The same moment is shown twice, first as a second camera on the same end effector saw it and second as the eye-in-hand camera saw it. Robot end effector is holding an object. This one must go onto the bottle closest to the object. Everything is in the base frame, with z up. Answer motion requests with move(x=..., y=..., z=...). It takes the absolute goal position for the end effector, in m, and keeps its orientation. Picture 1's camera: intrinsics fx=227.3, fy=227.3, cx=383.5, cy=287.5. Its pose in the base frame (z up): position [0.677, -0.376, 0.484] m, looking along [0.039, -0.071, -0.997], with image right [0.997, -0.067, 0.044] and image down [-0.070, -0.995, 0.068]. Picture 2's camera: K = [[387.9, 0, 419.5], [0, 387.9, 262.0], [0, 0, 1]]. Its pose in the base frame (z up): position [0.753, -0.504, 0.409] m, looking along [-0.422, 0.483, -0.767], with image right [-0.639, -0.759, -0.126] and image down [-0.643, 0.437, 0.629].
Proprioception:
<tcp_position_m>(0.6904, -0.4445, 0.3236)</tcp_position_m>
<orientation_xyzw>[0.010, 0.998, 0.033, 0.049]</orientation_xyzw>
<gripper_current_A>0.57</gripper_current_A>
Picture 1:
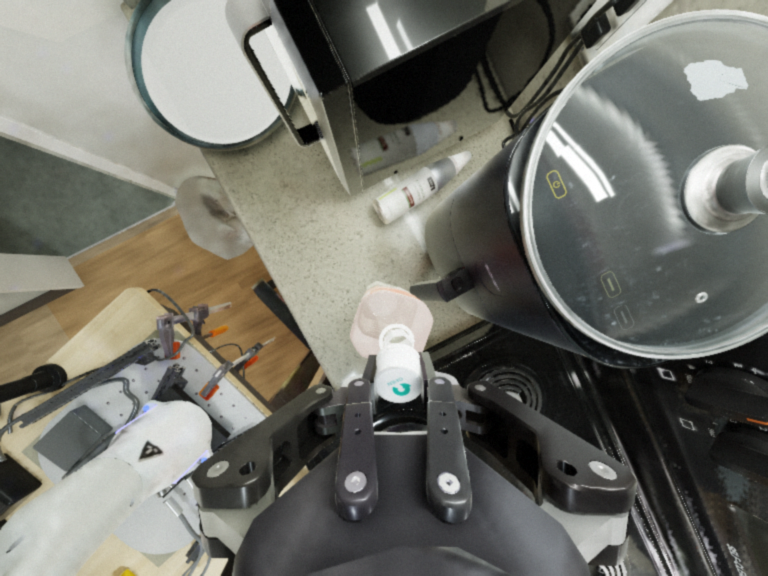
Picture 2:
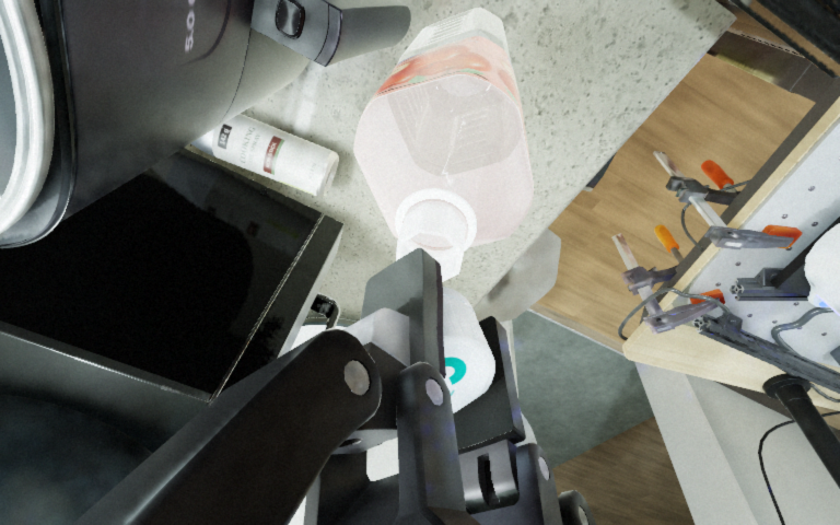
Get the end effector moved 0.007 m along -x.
move(x=0.6834, y=-0.4445, z=0.3236)
